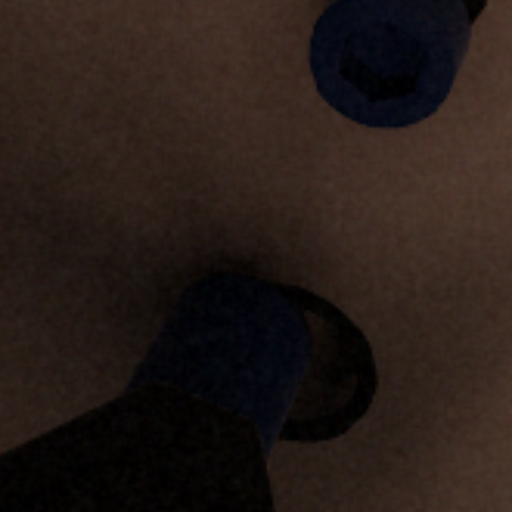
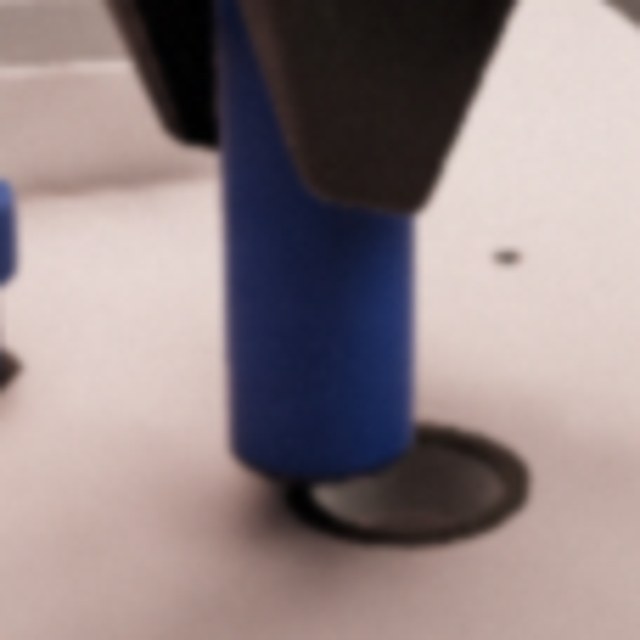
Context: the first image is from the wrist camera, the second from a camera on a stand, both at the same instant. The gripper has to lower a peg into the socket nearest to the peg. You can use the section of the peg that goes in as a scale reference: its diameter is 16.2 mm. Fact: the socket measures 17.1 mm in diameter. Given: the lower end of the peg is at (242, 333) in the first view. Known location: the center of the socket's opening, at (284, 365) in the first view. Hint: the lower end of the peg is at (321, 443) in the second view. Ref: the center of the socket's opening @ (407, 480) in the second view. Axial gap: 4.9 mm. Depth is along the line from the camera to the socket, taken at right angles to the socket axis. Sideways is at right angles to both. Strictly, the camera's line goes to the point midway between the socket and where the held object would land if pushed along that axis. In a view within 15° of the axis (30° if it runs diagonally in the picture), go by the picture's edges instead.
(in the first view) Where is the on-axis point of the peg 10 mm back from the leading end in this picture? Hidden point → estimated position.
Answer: (215, 384)

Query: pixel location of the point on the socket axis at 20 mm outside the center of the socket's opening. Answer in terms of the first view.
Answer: (231, 473)

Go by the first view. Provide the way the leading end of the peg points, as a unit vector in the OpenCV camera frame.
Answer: [0.27, -0.51, 0.82]

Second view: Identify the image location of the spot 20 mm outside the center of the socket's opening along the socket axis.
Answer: (408, 273)

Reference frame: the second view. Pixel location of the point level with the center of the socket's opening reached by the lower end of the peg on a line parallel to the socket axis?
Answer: (321, 493)

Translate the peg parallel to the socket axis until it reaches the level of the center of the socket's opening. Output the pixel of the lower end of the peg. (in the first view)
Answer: (255, 309)

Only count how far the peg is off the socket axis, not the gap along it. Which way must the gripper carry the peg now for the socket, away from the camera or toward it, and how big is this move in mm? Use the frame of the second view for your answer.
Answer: Away from the camera, 2 mm.

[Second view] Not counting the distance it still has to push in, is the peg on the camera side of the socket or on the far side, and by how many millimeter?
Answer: On the camera side, 2 mm.
